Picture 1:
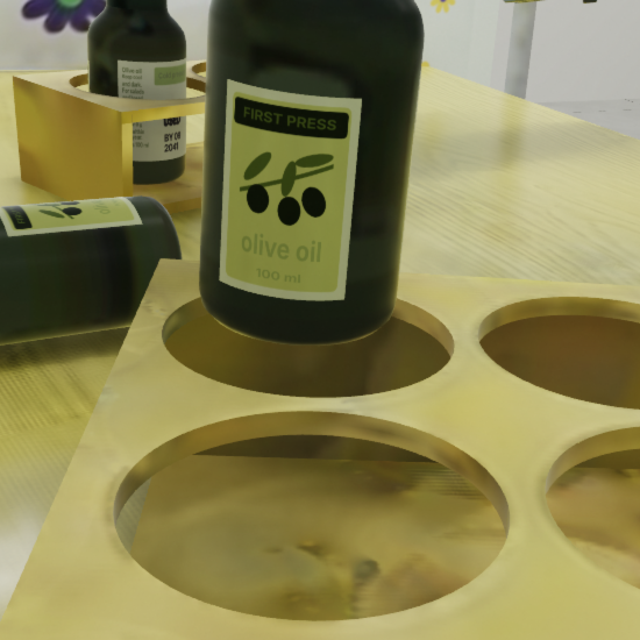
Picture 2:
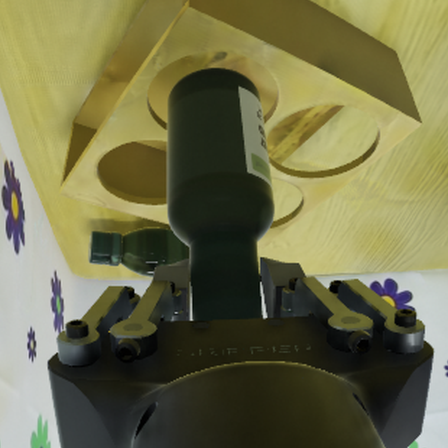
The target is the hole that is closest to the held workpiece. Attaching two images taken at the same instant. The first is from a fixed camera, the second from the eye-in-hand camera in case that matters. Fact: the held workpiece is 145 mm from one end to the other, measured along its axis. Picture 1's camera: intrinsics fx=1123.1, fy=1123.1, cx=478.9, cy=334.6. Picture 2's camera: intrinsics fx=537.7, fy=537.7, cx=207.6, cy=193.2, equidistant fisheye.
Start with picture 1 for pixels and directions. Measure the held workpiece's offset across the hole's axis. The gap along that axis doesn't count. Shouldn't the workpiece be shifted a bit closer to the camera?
Yes

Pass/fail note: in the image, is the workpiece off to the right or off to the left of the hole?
Off to the left

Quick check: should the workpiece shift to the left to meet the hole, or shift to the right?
It should shift to the right.
